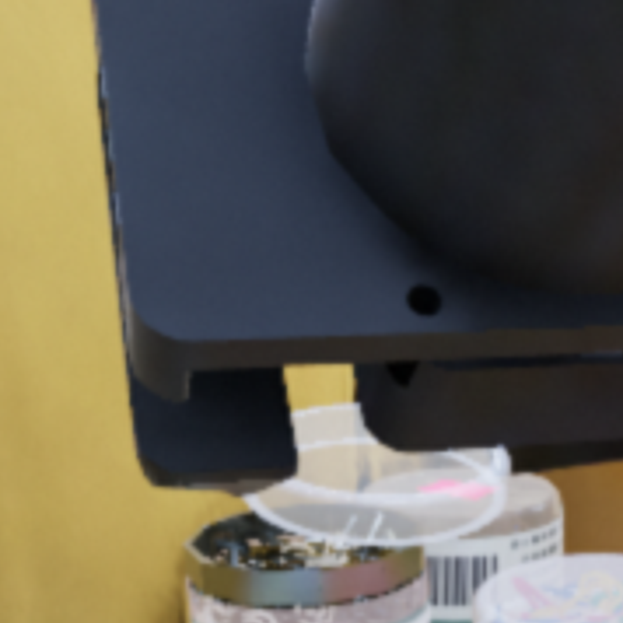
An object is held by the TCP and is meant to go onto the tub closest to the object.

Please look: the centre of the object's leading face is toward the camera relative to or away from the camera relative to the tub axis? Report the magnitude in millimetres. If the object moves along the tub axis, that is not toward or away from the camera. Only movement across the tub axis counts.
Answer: Can't tell exactly from this view: somewhere between 3 mm toward and 8 mm away. I'd look again from closer, or from another side.
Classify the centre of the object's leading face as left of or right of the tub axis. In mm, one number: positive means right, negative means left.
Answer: 15
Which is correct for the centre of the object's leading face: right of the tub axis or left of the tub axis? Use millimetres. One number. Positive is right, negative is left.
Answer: 15
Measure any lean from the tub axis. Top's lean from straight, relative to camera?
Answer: 9.7° toward the camera.
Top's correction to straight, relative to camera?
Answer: 9.7° away from the camera.
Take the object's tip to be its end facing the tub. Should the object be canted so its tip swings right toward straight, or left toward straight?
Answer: Right
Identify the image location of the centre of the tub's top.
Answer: [305, 533]
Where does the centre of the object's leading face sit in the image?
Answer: [374, 486]
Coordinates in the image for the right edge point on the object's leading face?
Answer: [505, 487]
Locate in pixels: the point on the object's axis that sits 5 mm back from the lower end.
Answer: [375, 464]
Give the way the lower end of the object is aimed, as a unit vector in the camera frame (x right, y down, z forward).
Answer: [-0.04, 0.89, 0.45]
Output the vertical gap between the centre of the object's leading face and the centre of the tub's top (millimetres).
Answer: 8 mm
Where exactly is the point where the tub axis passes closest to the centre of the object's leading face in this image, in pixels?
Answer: [303, 497]
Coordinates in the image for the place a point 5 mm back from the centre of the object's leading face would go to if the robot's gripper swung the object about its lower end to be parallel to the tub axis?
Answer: [373, 463]
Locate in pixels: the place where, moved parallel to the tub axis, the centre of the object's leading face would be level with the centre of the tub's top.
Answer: [376, 521]
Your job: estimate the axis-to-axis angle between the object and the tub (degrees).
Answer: 10.5°
